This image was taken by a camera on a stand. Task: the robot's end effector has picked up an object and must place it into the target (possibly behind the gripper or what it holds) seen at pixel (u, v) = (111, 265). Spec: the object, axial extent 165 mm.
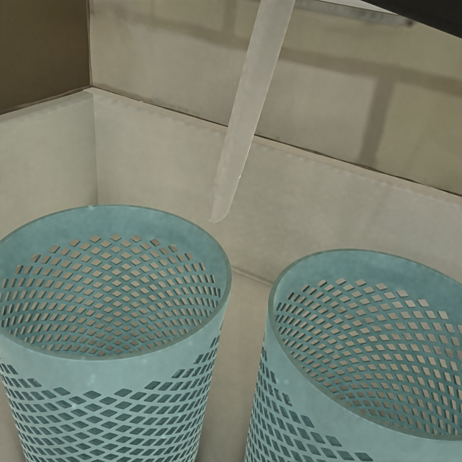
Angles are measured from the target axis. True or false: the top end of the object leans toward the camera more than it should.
True
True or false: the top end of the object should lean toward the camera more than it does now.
False
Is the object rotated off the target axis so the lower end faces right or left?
left
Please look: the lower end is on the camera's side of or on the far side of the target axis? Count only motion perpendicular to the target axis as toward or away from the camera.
camera's side
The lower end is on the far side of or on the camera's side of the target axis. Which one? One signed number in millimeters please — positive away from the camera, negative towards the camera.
-9.2
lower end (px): [215, 220]
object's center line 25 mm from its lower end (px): [234, 156]
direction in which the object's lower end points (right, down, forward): [-0.25, 0.79, 0.56]
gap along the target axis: 27.8 mm
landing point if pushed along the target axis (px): [208, 283]
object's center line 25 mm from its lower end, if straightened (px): [223, 152]
